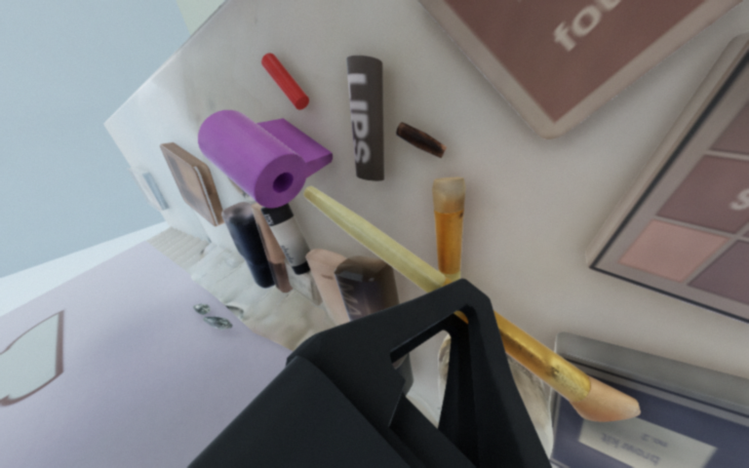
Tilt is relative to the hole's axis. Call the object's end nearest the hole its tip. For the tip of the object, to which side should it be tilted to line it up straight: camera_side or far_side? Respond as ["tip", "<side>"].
["tip", "far_side"]
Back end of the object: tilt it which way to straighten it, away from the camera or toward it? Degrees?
Toward the camera, 2°
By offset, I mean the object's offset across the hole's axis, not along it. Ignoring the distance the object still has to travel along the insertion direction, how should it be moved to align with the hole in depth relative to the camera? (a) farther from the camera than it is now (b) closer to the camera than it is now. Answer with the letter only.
b
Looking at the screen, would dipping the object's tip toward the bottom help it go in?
No
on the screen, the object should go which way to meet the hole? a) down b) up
a
